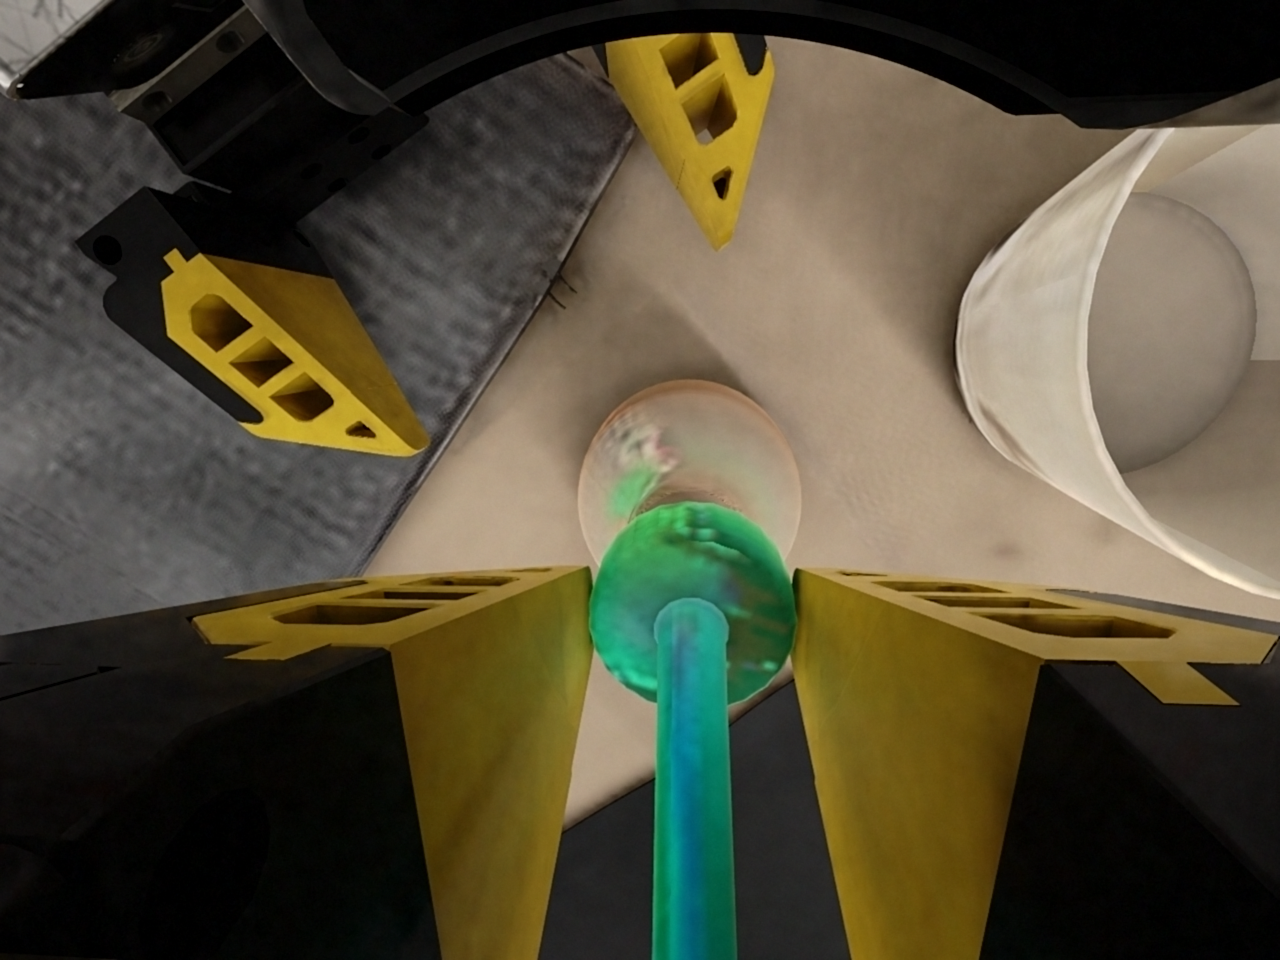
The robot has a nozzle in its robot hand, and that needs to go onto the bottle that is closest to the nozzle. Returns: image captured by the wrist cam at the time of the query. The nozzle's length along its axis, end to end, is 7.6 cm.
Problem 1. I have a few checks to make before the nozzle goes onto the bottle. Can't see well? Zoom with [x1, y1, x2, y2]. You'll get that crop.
[330, 320, 970, 960]
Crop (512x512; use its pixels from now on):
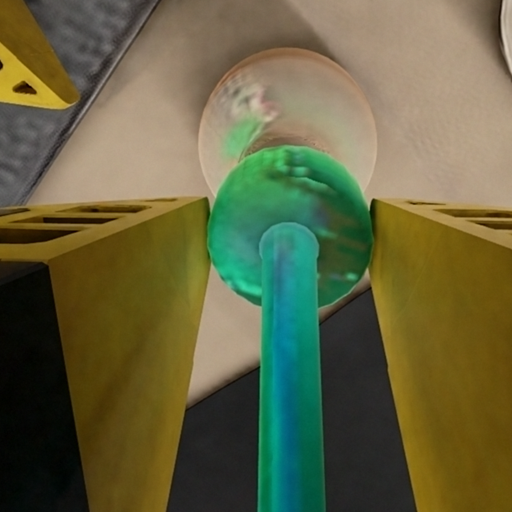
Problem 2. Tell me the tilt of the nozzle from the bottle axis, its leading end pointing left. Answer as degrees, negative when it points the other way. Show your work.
Leading end at (289, 215)
50 mm back along its center line: (285, 424)
If it were straight, that would be at (294, 369)
The difference has a component of 10.3 px left
At about 8.98 px/mm, that's 10.3 / 8.98 = 1.1 mm
Its tail end leans asin(1.1 / 50) = 1° that way, so its leading end points right
Final answer: -1
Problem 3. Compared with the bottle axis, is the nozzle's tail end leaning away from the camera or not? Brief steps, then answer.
Leading end at (289, 215)
50 mm back along its center line: (285, 424)
If it were straight, that would be at (294, 369)
The difference has a component of 57.7 px away from the camera
At about 8.04 px/mm, that's 57.7 / 8.04 = 7.2 mm
Its tail end leans asin(7.2 / 50) = 8° that way, so its leading end points towards the camera
Final answer: yes
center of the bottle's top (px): (287, 183)
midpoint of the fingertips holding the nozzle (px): (288, 228)
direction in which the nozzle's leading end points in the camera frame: [0.09, -0.30, 0.95]
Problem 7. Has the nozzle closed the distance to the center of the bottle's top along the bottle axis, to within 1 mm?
no
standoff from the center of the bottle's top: 25.2 mm
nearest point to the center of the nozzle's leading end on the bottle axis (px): (288, 216)
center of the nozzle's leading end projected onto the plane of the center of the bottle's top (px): (288, 182)
